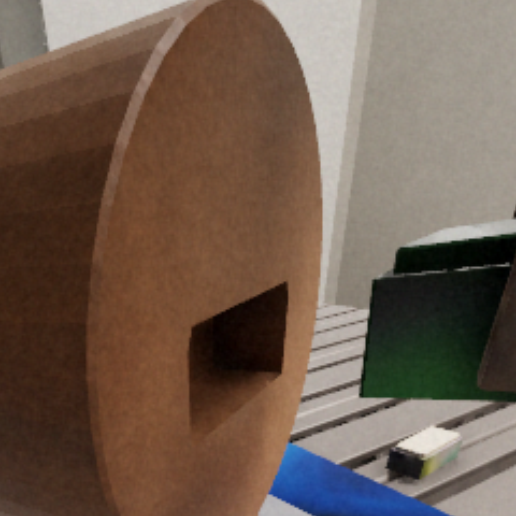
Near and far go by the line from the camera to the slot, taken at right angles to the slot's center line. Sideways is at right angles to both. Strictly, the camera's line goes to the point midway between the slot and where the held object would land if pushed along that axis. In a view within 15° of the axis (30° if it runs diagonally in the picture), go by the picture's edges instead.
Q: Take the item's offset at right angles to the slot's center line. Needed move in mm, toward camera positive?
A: -10.0 mm
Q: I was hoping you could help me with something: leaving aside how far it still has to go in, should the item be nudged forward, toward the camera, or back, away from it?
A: back
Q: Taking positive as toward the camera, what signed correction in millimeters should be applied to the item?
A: -10.0 mm
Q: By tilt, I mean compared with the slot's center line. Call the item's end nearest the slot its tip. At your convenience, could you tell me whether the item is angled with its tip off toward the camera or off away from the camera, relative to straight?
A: Away
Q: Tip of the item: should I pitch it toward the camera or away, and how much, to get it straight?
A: Toward, 2°
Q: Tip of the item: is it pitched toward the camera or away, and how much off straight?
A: Away, 2°
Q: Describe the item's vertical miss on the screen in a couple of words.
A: Too far up
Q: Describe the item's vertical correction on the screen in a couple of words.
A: Move it down
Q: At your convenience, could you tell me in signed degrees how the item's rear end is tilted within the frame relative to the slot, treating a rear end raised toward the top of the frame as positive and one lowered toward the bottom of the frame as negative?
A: +4°
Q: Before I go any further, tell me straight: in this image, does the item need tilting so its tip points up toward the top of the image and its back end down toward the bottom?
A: Yes
